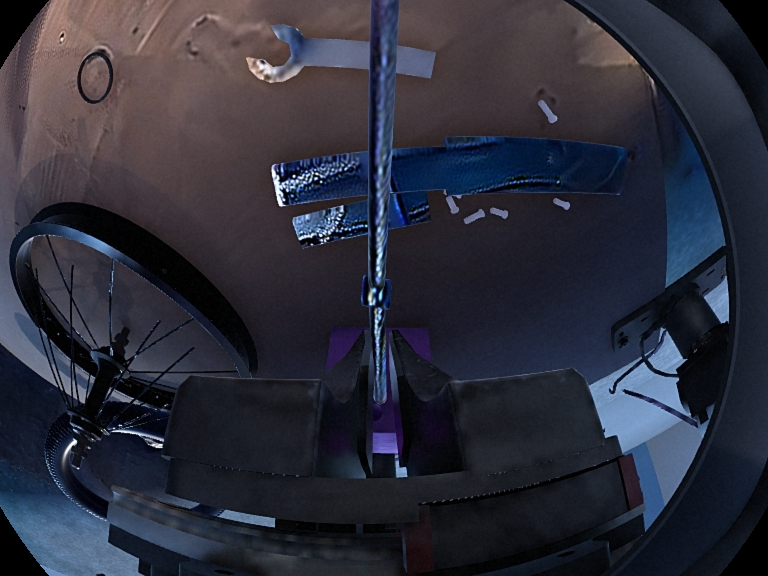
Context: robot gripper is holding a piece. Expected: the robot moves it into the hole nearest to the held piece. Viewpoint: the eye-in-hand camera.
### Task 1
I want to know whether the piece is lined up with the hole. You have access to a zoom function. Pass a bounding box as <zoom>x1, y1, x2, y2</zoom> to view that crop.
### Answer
<zoom>340, 340, 440, 440</zoom>
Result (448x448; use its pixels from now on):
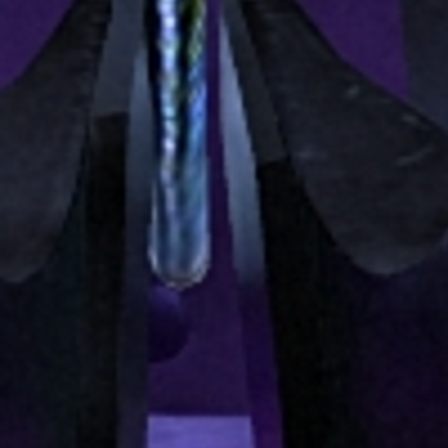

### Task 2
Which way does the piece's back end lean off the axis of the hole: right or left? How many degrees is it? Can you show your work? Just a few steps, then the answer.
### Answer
Leading end at [179, 258]
50 mm back along its center line: [183, 62]
If it were straight, that would be at [173, 66]
The difference has a component of 11.0 px right
At about 9.22 px/mm, that's 11.0 / 9.22 = 1.2 mm
Its back end leans asin(1.2 / 50) = 1° that way, so its leading end points left
Answer: 1 deg right

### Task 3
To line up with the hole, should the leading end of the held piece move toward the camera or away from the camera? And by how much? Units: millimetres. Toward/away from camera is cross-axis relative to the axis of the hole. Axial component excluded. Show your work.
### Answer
Leading end at [179, 258], hole at [152, 323]
Gap along the axis ≈ 9.7 mm
Pushed straight in, it lands at [180, 286]
Its miss has a component of 35.8 px away from the camera
Scale that way ≈ 6.27 px/mm
Offset = 35.8 / 6.27 = 5.7 mm
Answer: 5.7 mm toward

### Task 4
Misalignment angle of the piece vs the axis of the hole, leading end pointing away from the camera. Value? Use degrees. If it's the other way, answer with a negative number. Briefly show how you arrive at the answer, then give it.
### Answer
If it were straight, the piece would be seen about 25° from end-on
It's seen about 25° from end-on
Its back end leans 25 - 25 = 0°
Answer: 0
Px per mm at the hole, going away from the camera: 6.3
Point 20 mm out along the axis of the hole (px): [147, 267]
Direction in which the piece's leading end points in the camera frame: [-0.02, 0.72, 0.69]
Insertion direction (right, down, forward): [0.00, 0.71, 0.70]
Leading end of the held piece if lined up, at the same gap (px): [149, 297]
